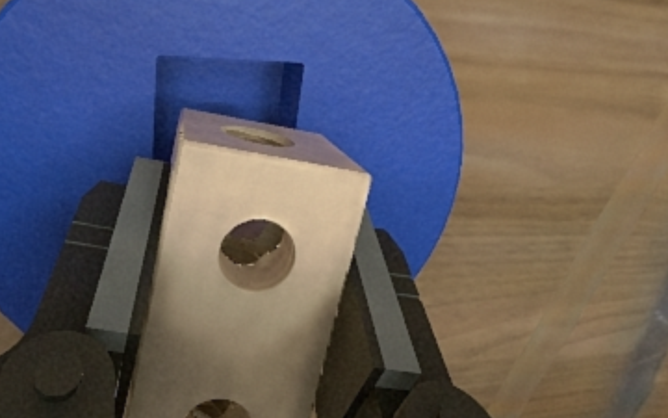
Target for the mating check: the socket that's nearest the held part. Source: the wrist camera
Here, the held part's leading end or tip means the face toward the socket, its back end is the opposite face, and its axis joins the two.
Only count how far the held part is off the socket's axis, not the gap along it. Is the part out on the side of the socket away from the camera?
Yes

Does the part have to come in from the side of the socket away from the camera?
Yes

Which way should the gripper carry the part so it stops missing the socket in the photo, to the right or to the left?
It should carry it to the right.

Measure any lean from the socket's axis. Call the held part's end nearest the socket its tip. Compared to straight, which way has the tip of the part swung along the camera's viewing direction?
Away from the camera

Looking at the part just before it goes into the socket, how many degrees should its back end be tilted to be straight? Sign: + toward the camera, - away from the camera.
-10.4°

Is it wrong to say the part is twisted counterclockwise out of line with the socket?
Yes

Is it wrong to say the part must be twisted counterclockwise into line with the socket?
No

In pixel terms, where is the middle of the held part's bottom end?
(222, 260)

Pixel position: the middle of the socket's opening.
(220, 191)

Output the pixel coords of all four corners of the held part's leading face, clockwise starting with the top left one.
(181, 107), (322, 134), (260, 397), (127, 381)

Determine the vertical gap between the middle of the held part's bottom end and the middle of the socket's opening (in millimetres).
16.3

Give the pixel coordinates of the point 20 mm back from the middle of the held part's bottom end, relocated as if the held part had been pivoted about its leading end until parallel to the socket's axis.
(236, 328)

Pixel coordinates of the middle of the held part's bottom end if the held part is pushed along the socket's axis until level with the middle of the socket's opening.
(215, 219)

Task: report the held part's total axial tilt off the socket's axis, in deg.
10.4
